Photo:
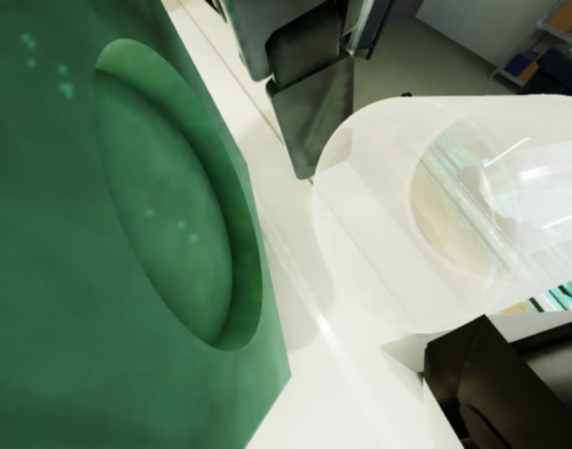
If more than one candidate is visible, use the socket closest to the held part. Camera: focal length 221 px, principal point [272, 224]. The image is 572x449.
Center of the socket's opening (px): [219, 202]
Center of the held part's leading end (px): [361, 221]
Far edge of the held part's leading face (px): [311, 223]
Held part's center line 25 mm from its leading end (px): [424, 209]
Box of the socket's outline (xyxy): [92, 40, 262, 350]
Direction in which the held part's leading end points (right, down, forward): [-0.93, 0.17, -0.32]
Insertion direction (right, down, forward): [-0.95, 0.29, 0.12]
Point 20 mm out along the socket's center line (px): [294, 178]
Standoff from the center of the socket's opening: 35.0 mm
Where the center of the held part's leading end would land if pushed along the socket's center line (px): [246, 255]
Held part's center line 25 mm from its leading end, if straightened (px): [454, 195]
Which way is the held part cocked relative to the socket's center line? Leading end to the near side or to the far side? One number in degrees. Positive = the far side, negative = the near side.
-25
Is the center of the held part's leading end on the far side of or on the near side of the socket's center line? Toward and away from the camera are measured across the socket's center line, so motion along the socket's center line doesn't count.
Far side
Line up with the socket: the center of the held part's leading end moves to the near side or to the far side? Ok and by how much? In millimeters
10.0 mm to the near side
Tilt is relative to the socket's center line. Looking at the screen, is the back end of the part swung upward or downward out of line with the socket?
downward
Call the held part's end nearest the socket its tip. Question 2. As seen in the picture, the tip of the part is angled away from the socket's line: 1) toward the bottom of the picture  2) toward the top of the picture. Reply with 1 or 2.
2
